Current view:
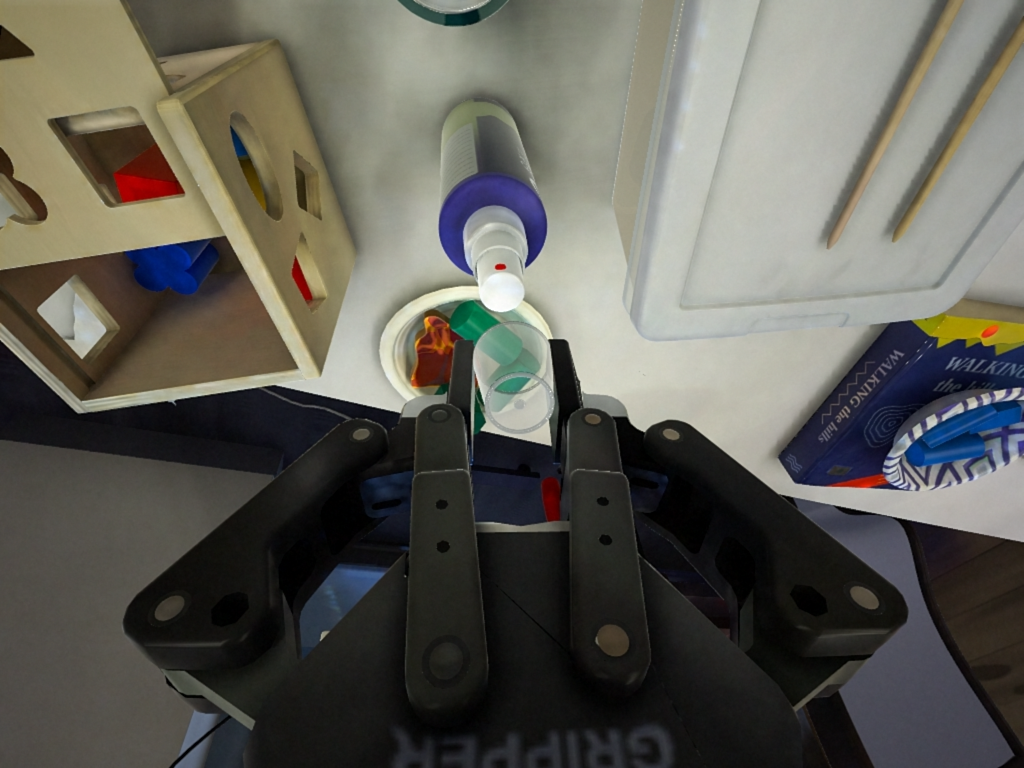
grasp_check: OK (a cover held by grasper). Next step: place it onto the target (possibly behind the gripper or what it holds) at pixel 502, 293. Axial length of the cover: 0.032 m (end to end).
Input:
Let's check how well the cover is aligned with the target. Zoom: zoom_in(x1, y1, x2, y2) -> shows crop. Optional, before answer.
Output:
zoom_in(400, 210, 680, 490)
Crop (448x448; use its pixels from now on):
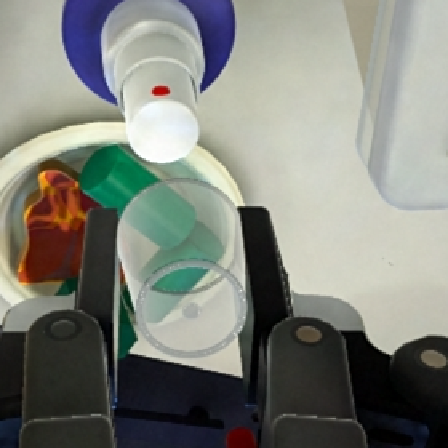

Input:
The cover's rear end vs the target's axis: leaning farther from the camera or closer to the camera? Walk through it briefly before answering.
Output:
Leading end at x=180, y=237
30 mm back along its center line: x=191, y=308
If it were straight, that would be at x=196, y=347
The difference has a component of 34.1 px closer to the camera
At about 3.99 px/mm, that's 34.1 / 3.99 = 8.5 mm
Its rear end leans asin(8.5 / 30) = 16° that way, so its leading end points farther from the camera
So: closer
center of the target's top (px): x=164, y=133
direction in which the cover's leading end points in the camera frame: [-0.06, -0.44, 0.89]
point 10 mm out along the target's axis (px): x=167, y=157
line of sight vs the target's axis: 33°
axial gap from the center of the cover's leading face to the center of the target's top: 38.6 mm
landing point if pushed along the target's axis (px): x=165, y=134
